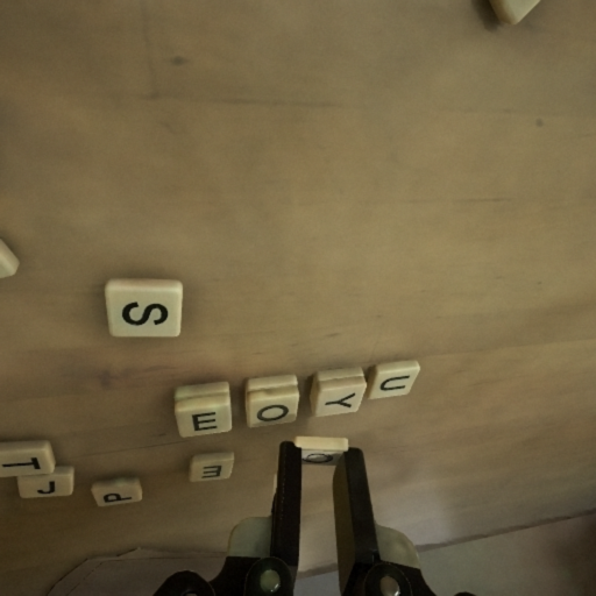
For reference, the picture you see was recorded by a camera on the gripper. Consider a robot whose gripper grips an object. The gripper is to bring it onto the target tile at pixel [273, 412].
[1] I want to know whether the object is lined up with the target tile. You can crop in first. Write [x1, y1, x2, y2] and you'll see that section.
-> [170, 340, 360, 530]
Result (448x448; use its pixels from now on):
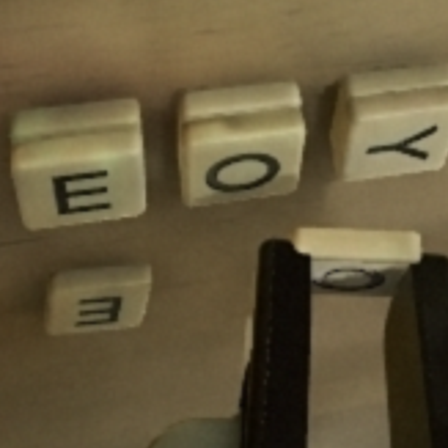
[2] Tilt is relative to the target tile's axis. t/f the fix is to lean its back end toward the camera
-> true
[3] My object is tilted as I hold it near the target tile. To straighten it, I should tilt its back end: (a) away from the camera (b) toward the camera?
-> b
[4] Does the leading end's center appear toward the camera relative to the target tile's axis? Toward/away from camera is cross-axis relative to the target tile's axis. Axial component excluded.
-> No
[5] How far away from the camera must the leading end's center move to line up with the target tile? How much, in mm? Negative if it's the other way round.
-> -6
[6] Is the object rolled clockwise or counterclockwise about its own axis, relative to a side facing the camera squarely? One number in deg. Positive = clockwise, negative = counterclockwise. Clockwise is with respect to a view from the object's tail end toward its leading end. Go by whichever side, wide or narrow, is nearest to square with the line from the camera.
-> +6
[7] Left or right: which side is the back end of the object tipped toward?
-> Left
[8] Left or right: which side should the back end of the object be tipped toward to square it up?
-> Right
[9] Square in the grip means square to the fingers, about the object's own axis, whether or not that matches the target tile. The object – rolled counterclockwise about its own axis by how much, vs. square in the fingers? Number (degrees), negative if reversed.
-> +3
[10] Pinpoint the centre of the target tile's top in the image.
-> (243, 171)
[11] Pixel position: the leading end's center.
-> (349, 249)
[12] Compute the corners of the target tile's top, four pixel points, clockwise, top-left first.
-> (182, 146), (308, 129), (298, 194), (183, 211)
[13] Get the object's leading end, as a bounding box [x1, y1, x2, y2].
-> [283, 225, 421, 270]
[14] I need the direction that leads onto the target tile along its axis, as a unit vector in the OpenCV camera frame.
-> [-0.20, -0.68, 0.70]
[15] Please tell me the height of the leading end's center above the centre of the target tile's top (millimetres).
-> 13
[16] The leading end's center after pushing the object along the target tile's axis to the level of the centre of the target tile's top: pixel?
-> (330, 171)
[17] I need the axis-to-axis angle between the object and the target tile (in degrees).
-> 15
